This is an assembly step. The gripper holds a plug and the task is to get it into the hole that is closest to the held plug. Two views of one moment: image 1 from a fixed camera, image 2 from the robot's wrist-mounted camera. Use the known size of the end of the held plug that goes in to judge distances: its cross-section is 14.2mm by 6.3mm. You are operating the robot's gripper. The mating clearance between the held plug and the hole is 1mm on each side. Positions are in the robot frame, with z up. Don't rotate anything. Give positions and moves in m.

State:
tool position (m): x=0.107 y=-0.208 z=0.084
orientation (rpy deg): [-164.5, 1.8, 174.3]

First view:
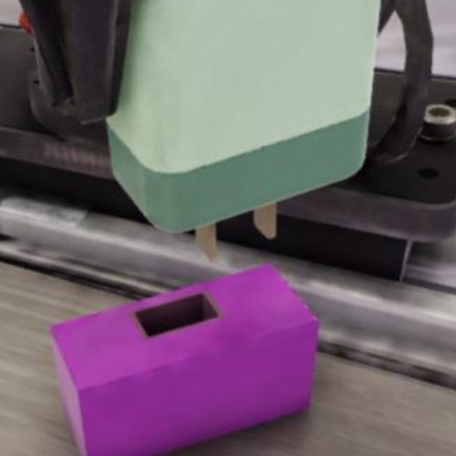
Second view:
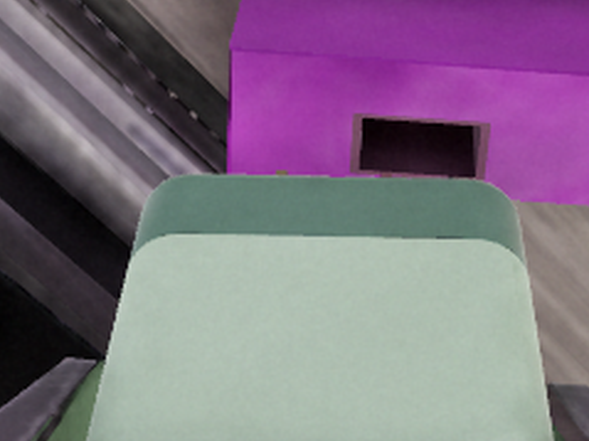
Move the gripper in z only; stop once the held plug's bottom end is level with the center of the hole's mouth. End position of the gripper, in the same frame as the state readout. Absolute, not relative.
x=0.107 y=-0.208 z=0.064

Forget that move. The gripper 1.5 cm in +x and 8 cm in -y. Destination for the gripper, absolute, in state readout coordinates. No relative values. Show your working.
Now at x=0.107 y=-0.208 z=0.084
Move by x=0.015 y=-0.080 z=0.000
x: 0.107 + 0.015 = 0.122
y: -0.208 - 0.080 = -0.288
z: 0.084 + 0.000 = 0.084
So: x=0.122 y=-0.288 z=0.084
